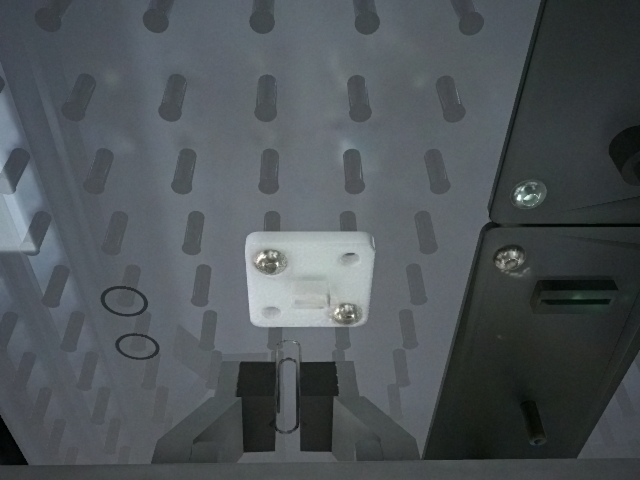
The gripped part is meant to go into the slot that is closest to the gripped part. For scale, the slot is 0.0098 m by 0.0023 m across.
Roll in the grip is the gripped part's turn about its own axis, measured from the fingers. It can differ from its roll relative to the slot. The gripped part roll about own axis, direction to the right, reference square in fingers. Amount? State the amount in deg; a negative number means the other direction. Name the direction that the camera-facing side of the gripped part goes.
-1

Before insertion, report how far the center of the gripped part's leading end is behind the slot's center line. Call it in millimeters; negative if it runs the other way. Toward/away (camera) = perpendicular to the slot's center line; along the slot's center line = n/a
-2.2

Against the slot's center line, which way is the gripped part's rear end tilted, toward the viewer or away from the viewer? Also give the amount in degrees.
Toward, 9°

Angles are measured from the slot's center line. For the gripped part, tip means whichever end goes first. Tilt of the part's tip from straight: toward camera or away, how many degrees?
Away, 9°

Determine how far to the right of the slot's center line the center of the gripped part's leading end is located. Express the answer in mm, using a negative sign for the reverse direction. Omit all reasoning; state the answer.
-6.9

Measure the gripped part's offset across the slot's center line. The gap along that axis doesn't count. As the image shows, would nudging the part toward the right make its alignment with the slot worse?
No

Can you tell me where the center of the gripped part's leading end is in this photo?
(288, 339)

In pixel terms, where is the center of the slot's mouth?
(310, 302)

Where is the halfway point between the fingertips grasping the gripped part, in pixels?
(288, 378)

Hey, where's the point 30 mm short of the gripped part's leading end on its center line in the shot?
(288, 419)

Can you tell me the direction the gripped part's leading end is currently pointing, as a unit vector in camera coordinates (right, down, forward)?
[-0.04, -0.56, 0.82]

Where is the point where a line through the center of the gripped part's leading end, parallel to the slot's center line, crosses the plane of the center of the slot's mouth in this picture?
(288, 297)

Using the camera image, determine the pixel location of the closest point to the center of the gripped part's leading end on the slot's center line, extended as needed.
(311, 343)

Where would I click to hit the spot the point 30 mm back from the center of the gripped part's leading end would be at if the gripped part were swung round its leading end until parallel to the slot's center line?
(287, 430)
